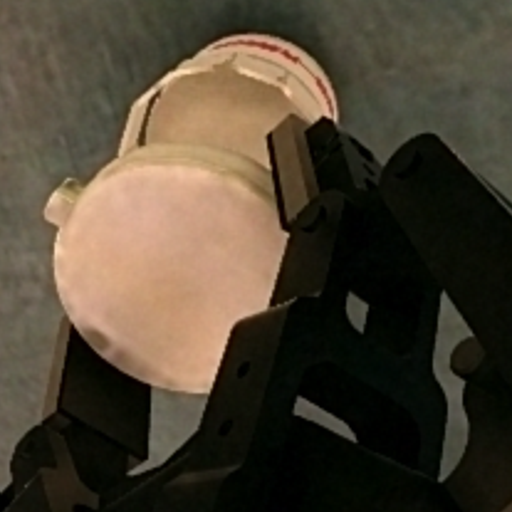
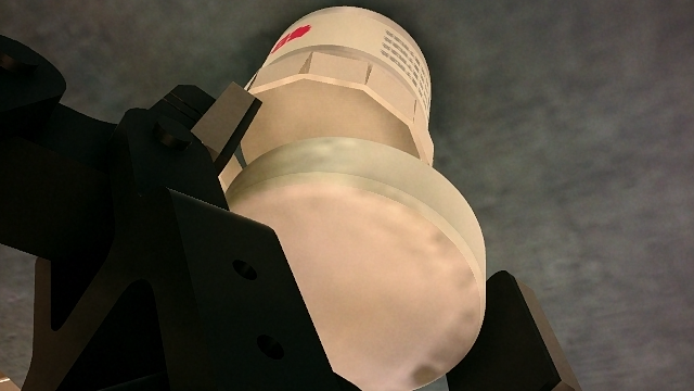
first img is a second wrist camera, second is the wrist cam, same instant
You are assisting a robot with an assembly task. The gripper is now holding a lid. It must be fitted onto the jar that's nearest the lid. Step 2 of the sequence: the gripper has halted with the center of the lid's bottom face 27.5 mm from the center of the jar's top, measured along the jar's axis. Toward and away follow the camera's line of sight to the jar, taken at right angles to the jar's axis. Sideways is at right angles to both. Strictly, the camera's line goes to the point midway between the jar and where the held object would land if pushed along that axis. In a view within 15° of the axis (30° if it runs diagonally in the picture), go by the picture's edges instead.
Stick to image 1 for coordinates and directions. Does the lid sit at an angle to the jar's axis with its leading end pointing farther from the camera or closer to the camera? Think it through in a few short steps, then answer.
If it were straight, the lid would be seen about 30° from end-on
It's seen about 28° from end-on
Its back end leans 30 - 28 = 2° closer to the camera, so its leading end points farther from the camera
Final answer: Farther
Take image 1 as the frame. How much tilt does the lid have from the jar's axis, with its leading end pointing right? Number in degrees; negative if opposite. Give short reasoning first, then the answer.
Leading end at (193, 257)
10 mm back along its center line: (183, 277)
If it were straight, that would be at (181, 278)
The difference has a component of 0.9 px right
At about 5.05 px/mm, that's 0.9 / 5.05 = 0.2 mm
Its back end leans asin(0.2 / 10) = 1° that way, so its leading end points left
Final answer: -1
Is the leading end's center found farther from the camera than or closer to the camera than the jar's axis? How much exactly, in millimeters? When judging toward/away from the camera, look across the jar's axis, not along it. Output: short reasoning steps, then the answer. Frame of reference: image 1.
Image 1: leading end at (193, 257), jar at (221, 167)
Image 2: leading end at (347, 253), jar at (320, 175)
Let g be the gap along the axis, d the offset away from image 1's camera, and s the offset to the right in image 1
s ≈ 4.3 mm
In image 1 it looks 19.6 mm out along the axis: 0.4 g + 0.92 d - 0.02 s = 19.6
In image 2 it looks 13.0 mm out along the axis: 0.59 g + 0.03 d - 0.81 s = 13.0
Solving: g = 27.5 mm, d = 9.5 mm
Final answer: 9.5 mm farther
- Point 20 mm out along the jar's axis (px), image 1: (202, 199)
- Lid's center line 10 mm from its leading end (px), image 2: (338, 288)
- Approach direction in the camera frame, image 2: [0.14, -0.59, 0.80]
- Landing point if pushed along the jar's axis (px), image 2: (364, 174)
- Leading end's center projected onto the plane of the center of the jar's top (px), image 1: (220, 207)
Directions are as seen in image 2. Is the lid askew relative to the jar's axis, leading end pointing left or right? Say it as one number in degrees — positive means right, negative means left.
2
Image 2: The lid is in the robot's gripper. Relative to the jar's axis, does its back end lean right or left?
Left
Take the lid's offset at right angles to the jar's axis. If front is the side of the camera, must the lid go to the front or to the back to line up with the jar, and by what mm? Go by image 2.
To the back, 3.4 mm.
